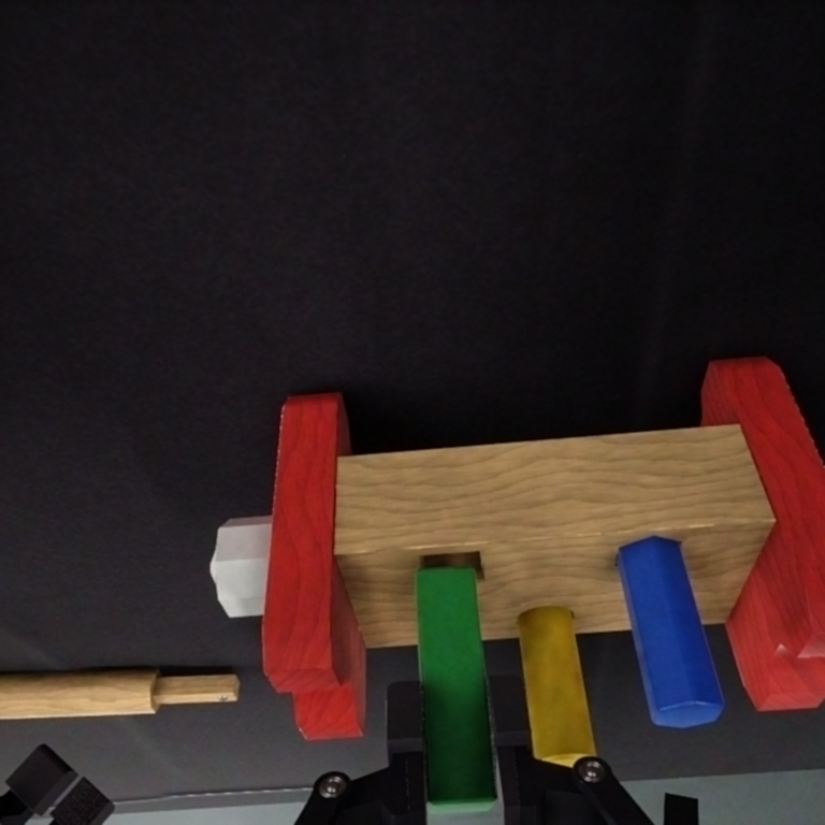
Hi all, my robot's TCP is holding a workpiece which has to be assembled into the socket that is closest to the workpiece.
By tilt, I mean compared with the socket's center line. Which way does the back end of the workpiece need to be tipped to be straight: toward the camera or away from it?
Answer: The back end needs to be tipped toward the camera.

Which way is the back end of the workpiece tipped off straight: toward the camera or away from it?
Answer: The back end is tipped away from the camera.

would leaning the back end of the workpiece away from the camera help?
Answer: no

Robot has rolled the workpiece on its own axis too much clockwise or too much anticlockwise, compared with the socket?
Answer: clockwise

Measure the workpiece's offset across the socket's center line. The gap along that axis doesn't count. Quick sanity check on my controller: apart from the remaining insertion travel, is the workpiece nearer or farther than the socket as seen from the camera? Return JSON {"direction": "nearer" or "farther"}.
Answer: {"direction": "farther"}

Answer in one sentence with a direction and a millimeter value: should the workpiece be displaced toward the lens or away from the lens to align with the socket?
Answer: It should be displaced 2.2 mm toward the lens.

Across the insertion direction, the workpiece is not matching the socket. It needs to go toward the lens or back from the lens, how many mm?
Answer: Toward the lens, 2.2 mm.

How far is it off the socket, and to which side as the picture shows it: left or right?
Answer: 2.4 mm to the left

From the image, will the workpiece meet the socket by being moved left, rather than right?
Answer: No
